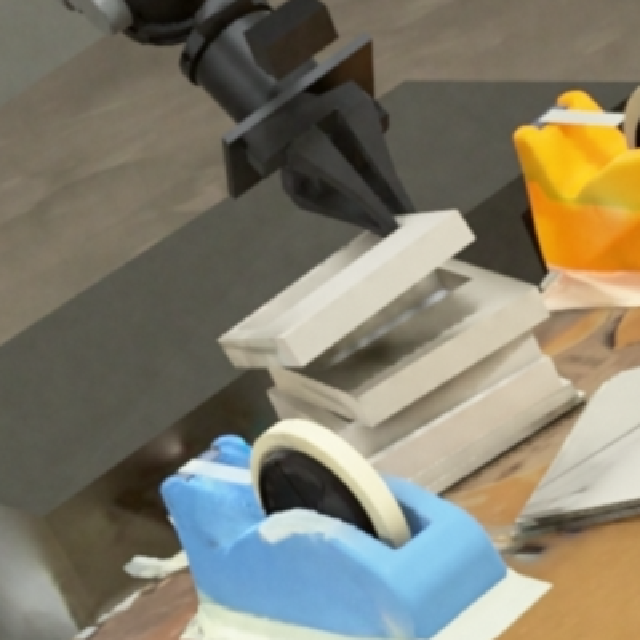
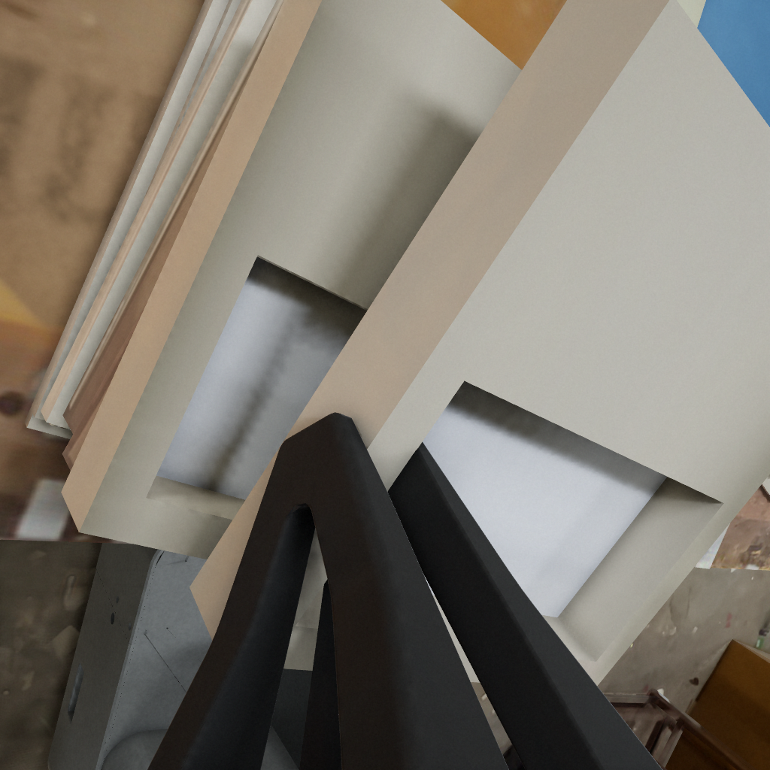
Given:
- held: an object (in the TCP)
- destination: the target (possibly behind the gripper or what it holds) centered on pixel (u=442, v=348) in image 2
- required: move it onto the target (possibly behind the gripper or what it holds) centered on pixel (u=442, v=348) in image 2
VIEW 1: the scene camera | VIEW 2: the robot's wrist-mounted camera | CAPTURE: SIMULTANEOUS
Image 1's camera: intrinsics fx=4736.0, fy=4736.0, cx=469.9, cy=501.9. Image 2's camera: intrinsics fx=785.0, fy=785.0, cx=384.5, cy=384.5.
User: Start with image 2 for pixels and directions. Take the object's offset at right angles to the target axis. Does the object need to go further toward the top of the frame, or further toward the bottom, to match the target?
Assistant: Further toward the top
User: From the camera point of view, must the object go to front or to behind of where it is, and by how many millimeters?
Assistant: To front, 18 mm
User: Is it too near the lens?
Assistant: No
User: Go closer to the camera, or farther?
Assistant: Closer.
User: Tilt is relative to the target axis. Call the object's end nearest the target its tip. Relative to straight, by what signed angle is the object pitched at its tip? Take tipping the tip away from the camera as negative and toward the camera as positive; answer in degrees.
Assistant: +5°
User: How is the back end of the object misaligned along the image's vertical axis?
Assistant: Tilted down
